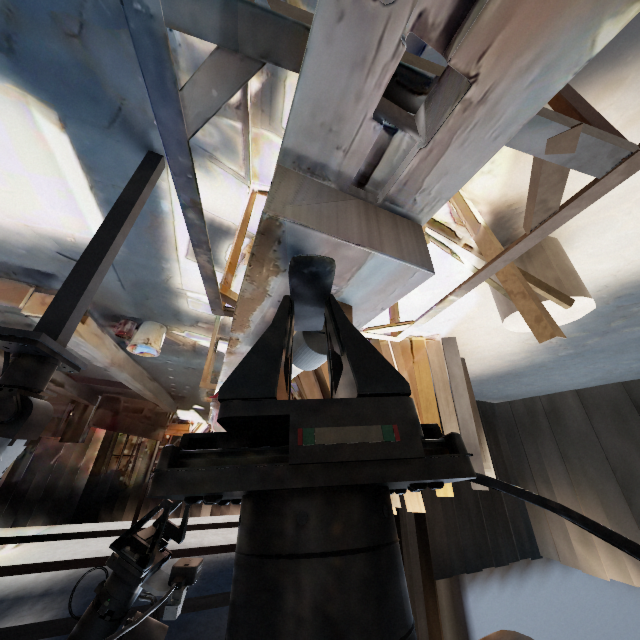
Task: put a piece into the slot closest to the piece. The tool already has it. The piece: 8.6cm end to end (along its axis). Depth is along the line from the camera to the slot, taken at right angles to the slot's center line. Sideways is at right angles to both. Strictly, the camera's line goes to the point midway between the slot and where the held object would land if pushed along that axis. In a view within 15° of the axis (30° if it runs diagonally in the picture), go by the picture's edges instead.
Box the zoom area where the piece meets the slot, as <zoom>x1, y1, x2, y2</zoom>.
<zoom>220, 250, 360, 390</zoom>
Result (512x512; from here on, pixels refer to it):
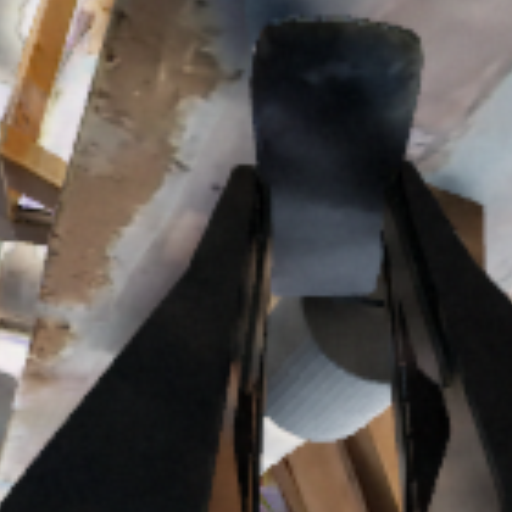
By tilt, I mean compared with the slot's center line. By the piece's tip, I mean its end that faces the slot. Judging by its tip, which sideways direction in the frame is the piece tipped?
Right
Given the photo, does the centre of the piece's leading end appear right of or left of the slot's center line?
left
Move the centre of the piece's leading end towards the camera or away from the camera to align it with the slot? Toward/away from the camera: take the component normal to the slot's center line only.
away
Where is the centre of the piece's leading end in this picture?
(322, 294)
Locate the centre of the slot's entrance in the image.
(380, 303)
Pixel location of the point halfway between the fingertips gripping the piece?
(328, 198)
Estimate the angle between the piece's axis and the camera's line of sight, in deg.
25.0°
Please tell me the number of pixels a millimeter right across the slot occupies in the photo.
4.4
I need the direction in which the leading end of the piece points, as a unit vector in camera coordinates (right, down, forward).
[-0.07, 0.46, 0.89]
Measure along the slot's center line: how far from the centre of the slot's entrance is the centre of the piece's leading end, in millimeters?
3.9 mm
